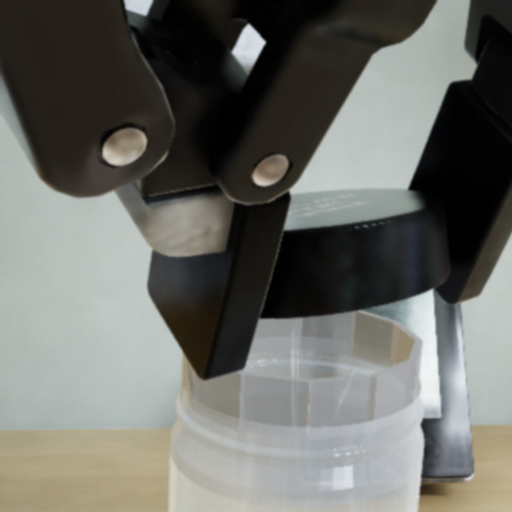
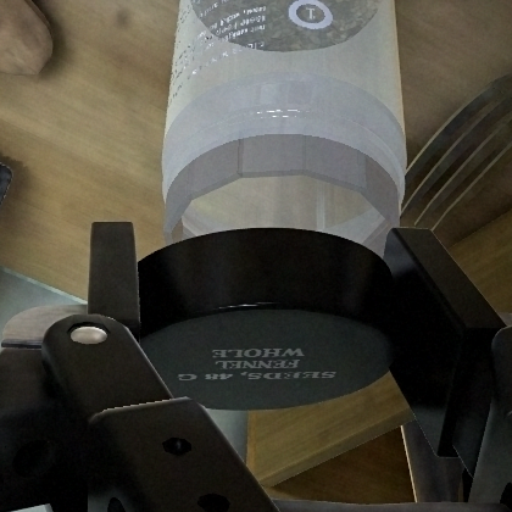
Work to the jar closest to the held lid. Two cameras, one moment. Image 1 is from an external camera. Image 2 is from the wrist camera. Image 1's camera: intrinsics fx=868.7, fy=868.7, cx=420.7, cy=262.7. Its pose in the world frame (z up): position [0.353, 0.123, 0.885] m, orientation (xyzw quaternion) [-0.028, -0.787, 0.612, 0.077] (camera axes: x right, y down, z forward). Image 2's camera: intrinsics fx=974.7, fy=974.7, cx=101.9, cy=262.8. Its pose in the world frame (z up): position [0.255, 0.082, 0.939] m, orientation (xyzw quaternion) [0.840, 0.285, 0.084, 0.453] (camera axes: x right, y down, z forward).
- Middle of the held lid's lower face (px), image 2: (252, 294)
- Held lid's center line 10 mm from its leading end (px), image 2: (255, 347)
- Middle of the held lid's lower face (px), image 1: (318, 282)
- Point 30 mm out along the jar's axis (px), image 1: (315, 166)
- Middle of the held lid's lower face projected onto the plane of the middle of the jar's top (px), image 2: (253, 253)
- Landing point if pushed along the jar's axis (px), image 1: (316, 328)
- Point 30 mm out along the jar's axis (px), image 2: (277, 397)
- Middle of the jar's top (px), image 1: (305, 337)
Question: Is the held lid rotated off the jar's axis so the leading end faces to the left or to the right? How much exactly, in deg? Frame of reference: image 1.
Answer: 9.4° right
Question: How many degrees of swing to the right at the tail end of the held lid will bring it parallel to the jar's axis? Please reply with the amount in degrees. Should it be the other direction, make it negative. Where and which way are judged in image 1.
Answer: 9.4
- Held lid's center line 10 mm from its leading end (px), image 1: (312, 226)
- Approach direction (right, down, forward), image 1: [-0.09, 0.97, 0.24]
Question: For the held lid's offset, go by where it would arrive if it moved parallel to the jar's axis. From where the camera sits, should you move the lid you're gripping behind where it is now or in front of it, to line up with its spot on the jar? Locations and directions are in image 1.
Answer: In front
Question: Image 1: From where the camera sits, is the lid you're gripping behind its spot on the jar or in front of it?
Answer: Behind
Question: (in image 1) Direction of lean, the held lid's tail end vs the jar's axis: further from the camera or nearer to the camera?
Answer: Further
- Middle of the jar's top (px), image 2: (280, 246)
